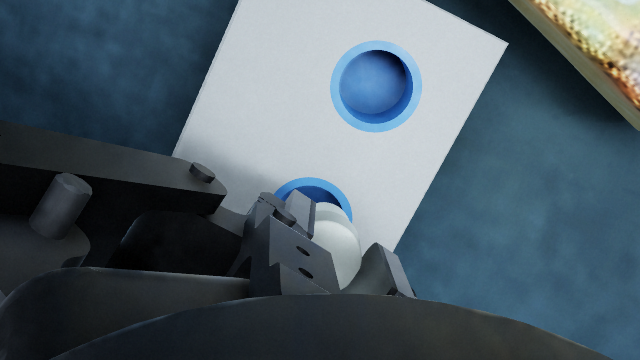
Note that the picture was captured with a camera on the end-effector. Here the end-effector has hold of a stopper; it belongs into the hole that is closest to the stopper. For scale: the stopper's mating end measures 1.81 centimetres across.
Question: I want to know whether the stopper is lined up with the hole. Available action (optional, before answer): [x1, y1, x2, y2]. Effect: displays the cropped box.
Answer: [260, 130, 410, 280]
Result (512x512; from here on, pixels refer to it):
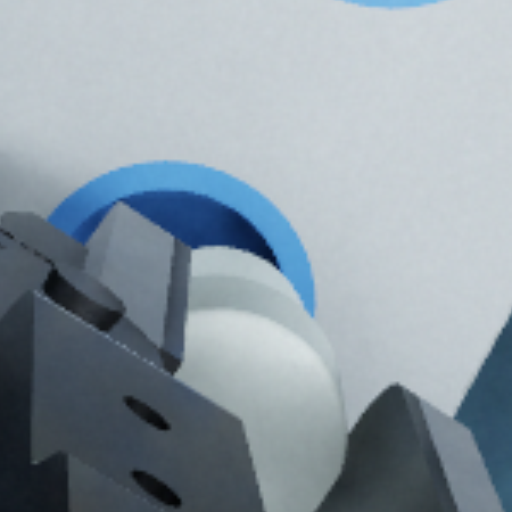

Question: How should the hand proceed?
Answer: Swing the stopper's tail end 4.4° away from the viewer, pivoting on its leading end. Move the stopper 5 mm to the left. Then slide it straight in.
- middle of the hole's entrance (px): (167,303)
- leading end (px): (216,333)
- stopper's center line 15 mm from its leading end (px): (216,381)
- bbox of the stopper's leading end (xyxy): [124, 243, 308, 421]
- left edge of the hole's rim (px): (48,298)
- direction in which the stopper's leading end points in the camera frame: [0.01, -0.20, 0.98]

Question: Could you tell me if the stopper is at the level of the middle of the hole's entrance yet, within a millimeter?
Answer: no
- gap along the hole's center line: 9 mm
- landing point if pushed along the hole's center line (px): (216,299)
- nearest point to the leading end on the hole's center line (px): (164,337)
